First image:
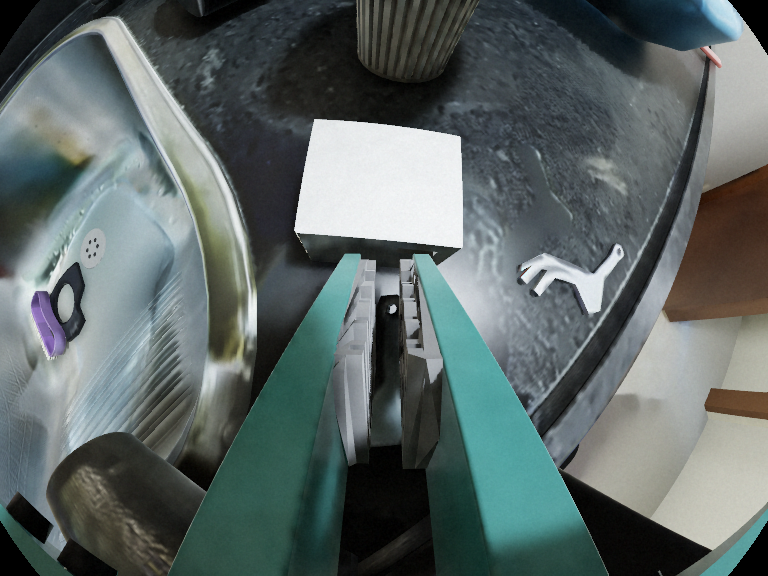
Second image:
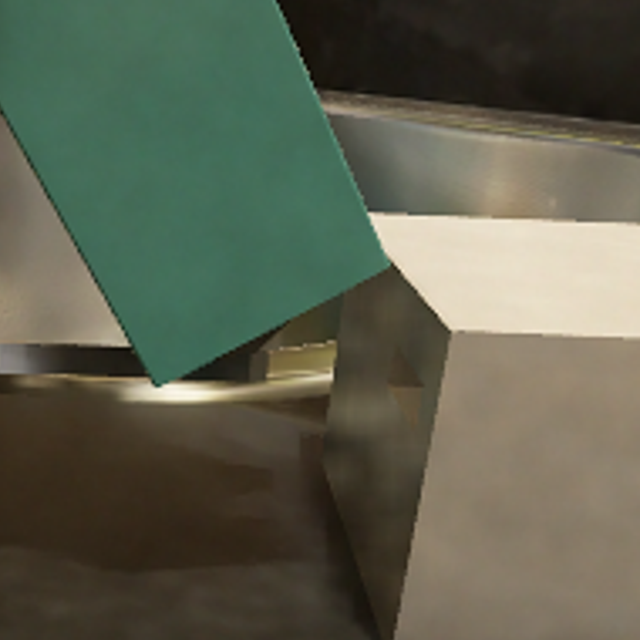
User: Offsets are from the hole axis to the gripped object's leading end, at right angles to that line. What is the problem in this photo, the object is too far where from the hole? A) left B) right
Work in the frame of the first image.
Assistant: A
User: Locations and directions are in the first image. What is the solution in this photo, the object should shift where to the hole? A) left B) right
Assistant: B
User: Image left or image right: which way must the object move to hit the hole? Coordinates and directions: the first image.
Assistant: Image right
